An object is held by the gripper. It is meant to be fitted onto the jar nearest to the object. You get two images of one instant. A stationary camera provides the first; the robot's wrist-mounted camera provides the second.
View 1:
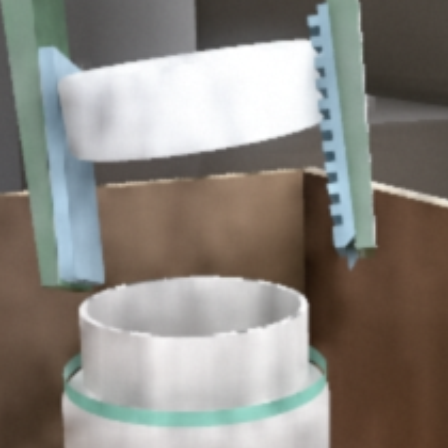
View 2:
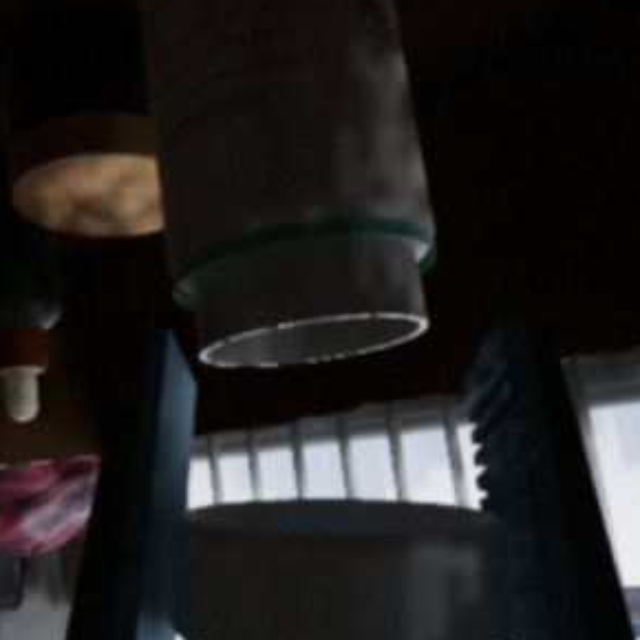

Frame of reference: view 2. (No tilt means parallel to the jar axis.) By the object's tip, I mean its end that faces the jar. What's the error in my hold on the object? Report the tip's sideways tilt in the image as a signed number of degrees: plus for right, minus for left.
7.5°
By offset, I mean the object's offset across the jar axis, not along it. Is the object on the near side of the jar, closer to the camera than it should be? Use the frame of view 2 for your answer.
Yes
